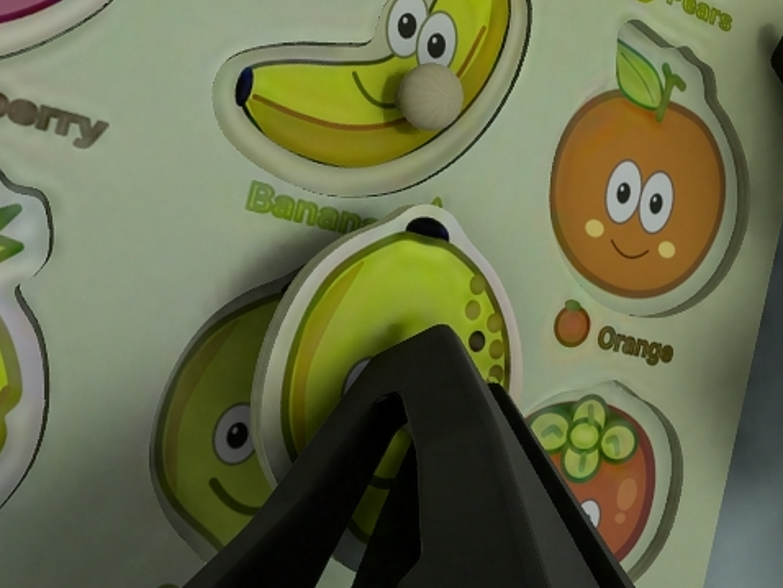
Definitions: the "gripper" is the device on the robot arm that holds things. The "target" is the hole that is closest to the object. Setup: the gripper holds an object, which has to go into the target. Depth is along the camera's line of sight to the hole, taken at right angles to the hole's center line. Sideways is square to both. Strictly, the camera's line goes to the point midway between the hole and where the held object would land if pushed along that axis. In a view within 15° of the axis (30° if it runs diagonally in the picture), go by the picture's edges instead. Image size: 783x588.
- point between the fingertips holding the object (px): (439,373)
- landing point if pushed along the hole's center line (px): (332,357)
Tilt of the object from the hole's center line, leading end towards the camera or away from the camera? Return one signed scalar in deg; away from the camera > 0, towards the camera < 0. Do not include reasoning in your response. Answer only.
-1
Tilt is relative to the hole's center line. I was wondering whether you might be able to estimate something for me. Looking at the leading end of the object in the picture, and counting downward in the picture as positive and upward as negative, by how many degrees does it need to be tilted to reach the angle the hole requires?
-6°
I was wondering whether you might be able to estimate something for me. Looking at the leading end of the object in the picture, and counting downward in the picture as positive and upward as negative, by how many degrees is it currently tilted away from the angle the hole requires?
+6°
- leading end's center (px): (391,385)
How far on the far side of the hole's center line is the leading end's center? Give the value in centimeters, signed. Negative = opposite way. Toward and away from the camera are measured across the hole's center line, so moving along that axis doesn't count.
0.0
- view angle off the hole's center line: 29°
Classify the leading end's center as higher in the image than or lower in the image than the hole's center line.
higher
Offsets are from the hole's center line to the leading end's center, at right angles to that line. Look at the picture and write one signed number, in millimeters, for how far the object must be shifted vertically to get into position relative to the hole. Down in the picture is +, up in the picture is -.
+14 mm
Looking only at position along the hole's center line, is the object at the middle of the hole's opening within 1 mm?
no
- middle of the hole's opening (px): (291,426)
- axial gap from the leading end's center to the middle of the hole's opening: 2.2 cm
